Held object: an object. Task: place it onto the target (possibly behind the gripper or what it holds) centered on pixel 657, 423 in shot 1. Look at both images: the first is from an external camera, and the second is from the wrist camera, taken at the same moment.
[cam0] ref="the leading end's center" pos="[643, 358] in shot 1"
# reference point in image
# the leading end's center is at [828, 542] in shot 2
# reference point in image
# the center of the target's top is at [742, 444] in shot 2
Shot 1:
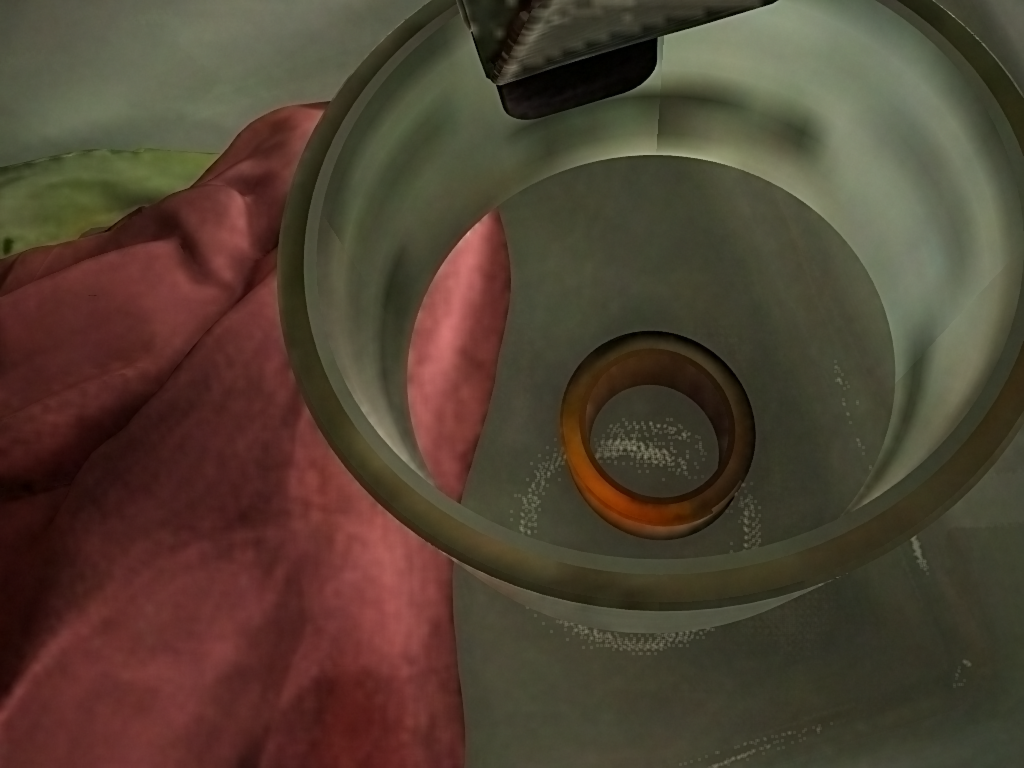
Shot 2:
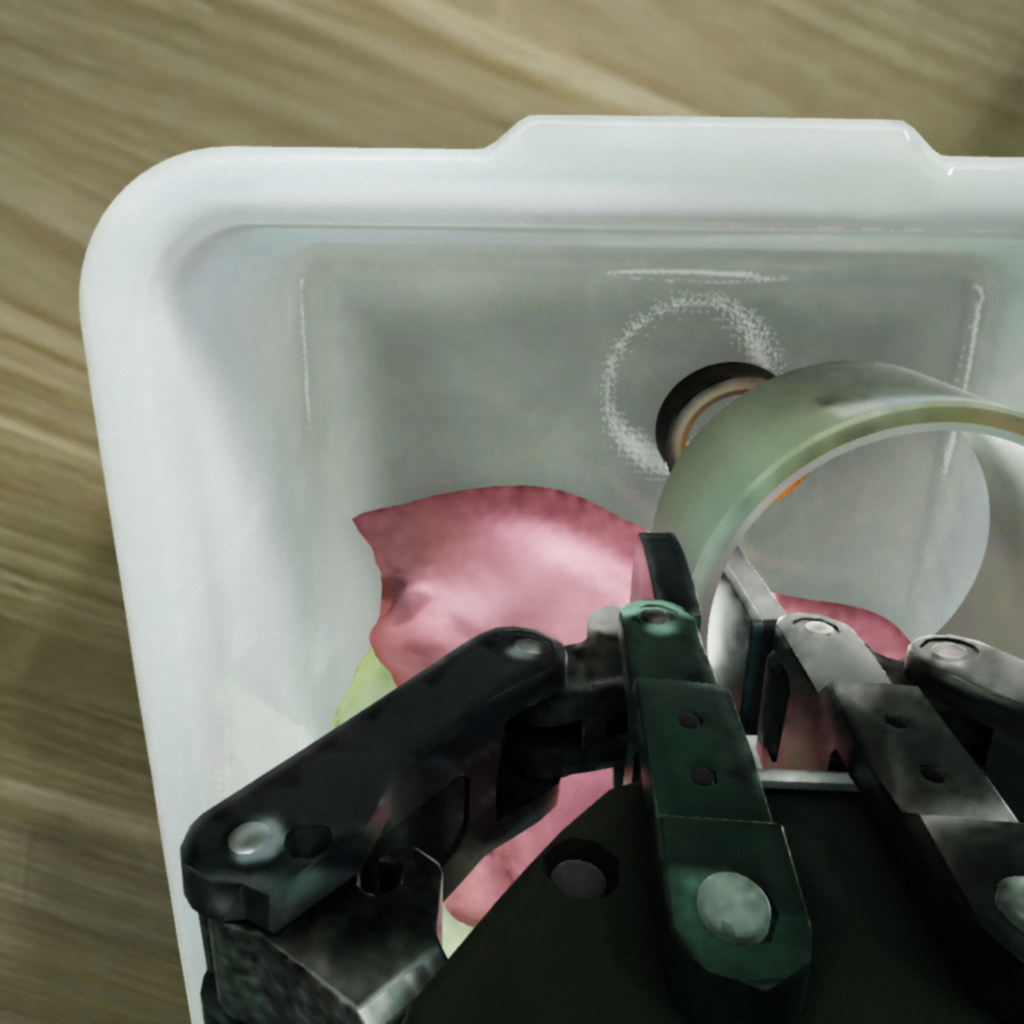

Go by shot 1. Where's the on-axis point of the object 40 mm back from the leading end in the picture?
[651, 241]
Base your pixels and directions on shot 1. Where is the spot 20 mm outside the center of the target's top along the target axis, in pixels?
[660, 398]
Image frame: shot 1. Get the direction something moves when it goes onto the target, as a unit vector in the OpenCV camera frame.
[0.13, 0.31, 0.94]
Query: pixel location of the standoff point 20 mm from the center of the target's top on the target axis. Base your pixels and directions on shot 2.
[758, 462]
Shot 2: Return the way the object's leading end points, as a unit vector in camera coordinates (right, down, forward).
[0.03, -0.33, 0.94]
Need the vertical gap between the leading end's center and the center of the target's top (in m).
0.0655 m
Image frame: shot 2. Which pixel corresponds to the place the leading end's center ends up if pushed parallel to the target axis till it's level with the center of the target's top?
[758, 464]
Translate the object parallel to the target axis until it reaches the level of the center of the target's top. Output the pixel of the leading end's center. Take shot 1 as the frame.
[639, 454]
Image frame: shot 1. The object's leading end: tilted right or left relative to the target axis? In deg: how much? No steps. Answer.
left, 0.6°
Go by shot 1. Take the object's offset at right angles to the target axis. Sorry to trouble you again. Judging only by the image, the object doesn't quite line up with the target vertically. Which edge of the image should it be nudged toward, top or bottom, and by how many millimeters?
Top, 7.2 mm
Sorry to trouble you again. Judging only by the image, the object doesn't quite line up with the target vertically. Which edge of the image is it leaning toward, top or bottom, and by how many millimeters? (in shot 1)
Bottom, 7.2 mm
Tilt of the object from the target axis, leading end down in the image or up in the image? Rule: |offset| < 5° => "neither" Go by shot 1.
neither
